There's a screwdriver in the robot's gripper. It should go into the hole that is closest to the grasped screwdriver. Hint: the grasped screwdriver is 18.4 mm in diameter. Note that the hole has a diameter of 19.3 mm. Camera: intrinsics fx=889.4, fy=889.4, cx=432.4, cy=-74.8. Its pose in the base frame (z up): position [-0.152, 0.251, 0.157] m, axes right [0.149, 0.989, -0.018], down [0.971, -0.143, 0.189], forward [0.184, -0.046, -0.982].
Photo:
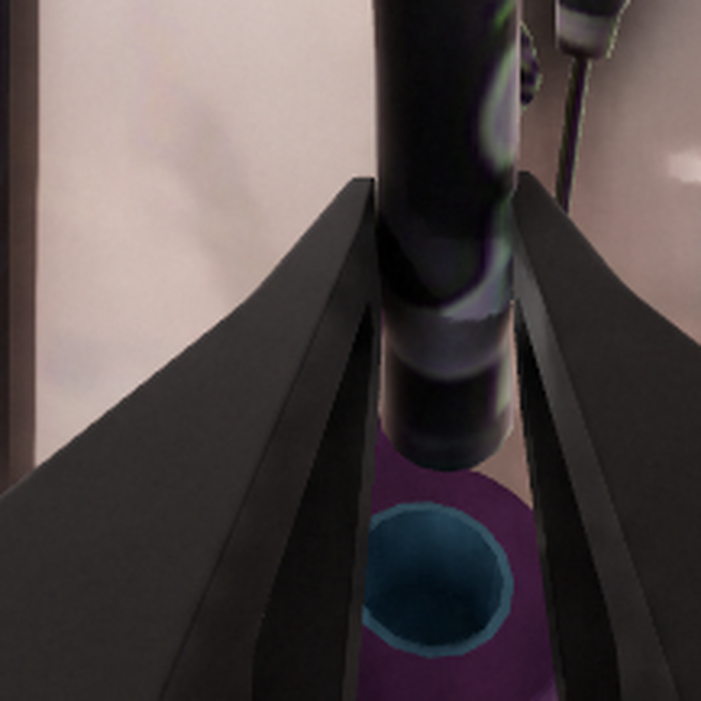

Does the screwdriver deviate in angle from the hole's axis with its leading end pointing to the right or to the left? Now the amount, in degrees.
5 degrees right
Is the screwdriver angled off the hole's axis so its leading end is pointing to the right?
yes
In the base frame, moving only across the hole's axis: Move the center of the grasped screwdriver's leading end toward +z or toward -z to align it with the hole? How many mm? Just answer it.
8.9 mm +z
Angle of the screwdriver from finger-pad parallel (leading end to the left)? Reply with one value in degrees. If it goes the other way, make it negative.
+2
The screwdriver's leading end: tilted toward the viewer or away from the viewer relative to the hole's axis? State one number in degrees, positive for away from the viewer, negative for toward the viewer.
+17
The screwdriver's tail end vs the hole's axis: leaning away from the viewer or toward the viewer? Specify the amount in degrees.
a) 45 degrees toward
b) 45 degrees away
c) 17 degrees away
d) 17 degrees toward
d
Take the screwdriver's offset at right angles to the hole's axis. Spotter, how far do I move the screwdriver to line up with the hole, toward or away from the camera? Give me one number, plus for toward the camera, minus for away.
+8.9 mm
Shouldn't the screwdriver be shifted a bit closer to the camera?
Yes
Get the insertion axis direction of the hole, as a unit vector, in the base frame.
[0.97, -0.26, 0.00]
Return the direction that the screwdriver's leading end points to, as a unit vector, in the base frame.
[0.95, -0.14, -0.28]
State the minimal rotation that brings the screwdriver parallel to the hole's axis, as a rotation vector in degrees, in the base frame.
[-4, -16, -7]
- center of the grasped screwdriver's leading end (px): (447, 411)
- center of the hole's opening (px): (429, 572)
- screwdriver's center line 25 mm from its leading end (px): (446, 281)
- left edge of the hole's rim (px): (355, 557)
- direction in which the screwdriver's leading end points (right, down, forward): [0.01, 0.89, 0.45]
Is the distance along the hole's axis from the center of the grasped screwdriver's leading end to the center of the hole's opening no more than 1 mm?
no
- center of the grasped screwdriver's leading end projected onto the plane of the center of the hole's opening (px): (433, 515)
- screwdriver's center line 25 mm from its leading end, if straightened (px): (469, 246)
